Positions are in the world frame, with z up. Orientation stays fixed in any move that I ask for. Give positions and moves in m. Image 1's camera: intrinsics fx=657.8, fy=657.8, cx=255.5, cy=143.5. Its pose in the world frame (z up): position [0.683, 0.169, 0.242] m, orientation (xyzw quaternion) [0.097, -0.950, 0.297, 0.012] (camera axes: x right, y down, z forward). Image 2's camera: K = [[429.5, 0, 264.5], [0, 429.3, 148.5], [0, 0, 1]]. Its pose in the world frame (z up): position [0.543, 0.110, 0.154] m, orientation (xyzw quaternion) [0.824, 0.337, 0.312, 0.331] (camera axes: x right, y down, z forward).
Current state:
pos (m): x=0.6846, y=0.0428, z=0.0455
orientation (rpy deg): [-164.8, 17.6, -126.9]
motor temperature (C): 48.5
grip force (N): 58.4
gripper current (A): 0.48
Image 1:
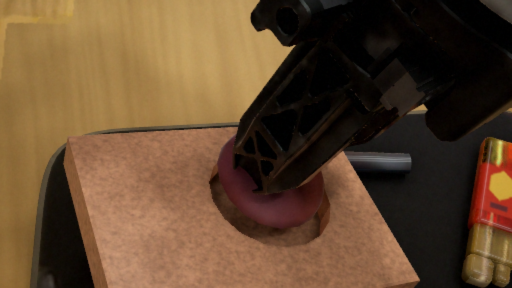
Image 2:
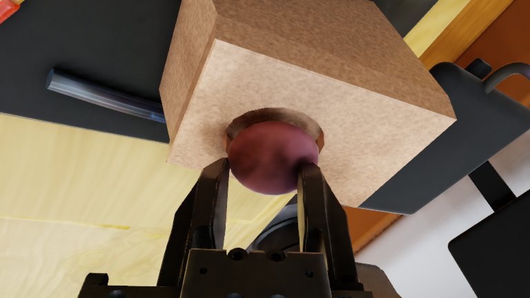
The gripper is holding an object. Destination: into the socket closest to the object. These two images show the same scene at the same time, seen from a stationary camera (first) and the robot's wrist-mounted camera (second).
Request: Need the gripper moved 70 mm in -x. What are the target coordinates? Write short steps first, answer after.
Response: Now at x=0.6846, y=0.0428, z=0.0455
Move by x=-0.0700, y=0.0000, z=0.0000
x: 0.6846 - 0.0700 = 0.6146
y: 0.0428 + 0.0000 = 0.0428
z: 0.0455 + 0.0000 = 0.0455
=> x=0.6146, y=0.0428, z=0.0455
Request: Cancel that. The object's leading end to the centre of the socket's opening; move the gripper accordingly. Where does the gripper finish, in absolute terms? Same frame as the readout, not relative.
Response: x=0.6826, y=0.0456, z=0.0423
